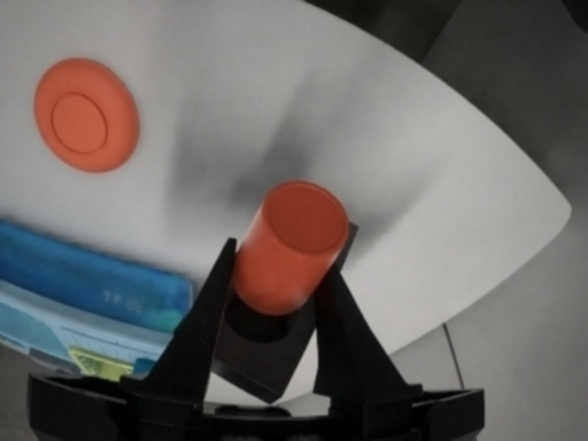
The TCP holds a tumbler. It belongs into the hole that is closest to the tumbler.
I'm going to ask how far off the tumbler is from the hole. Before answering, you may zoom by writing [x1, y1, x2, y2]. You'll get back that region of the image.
[100, 100, 410, 410]
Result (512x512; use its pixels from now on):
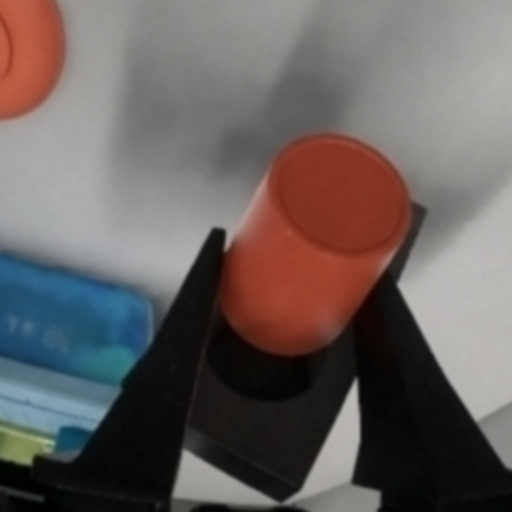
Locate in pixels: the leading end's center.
[286, 288]
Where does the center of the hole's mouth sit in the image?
[266, 343]
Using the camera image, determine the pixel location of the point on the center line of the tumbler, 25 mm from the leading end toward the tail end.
[308, 252]
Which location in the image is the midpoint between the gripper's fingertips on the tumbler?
[297, 242]
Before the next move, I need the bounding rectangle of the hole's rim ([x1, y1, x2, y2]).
[203, 290, 326, 401]
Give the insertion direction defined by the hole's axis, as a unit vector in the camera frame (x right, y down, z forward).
[-0.26, 0.68, 0.68]
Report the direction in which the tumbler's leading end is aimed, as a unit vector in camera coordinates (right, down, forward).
[-0.27, 0.52, 0.81]
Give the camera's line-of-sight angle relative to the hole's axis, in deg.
28.7°
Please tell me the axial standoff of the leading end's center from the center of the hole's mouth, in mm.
27.1 mm
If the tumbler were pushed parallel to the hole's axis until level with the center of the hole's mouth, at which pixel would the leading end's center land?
[269, 331]
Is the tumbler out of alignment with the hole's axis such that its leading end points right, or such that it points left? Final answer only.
left
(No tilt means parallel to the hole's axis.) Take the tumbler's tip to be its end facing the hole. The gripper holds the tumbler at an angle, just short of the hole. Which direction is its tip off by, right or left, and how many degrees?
Left, 3.9 degrees
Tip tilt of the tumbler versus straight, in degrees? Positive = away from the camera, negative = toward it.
+11.1°
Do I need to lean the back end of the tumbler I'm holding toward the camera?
No.
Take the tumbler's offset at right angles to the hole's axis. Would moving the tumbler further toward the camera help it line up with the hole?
Yes
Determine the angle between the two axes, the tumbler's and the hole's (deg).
11.8°
